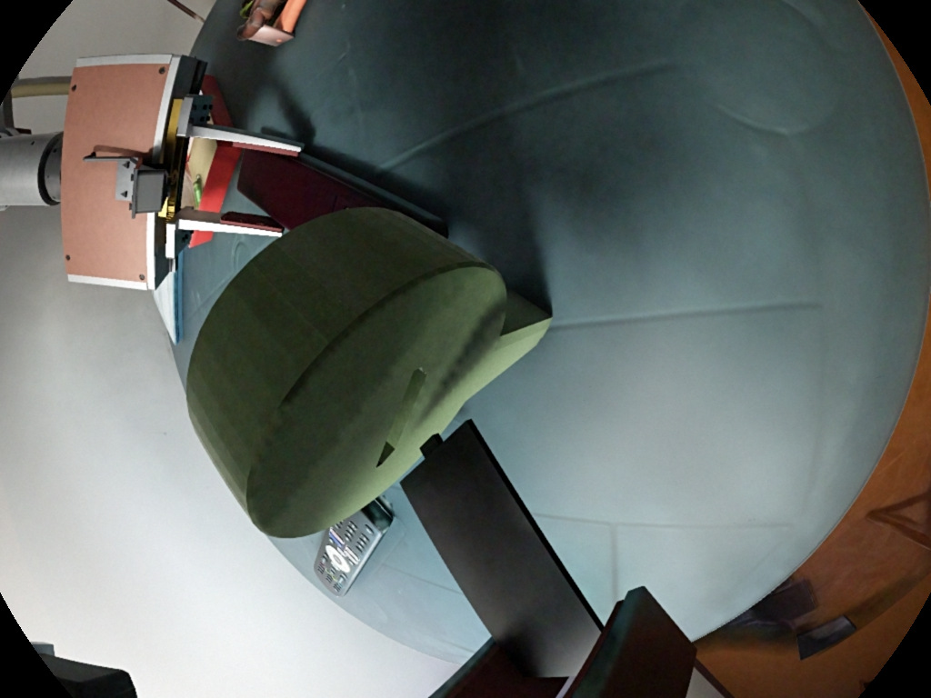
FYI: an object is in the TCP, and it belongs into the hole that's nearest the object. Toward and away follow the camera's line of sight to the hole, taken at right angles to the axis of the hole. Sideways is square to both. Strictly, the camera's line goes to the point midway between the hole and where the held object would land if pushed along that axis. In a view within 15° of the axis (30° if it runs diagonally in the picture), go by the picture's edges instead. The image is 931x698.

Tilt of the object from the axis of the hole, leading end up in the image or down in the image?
up
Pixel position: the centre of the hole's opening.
[400, 420]
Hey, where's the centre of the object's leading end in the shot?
[428, 440]
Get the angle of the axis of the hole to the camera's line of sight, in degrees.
71°
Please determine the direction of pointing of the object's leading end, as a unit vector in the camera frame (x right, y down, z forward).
[-0.50, -0.77, 0.39]
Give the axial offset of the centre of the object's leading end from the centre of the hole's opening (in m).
0.007 m
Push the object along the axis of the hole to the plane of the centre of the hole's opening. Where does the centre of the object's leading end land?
[403, 418]
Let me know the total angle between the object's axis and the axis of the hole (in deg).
19°
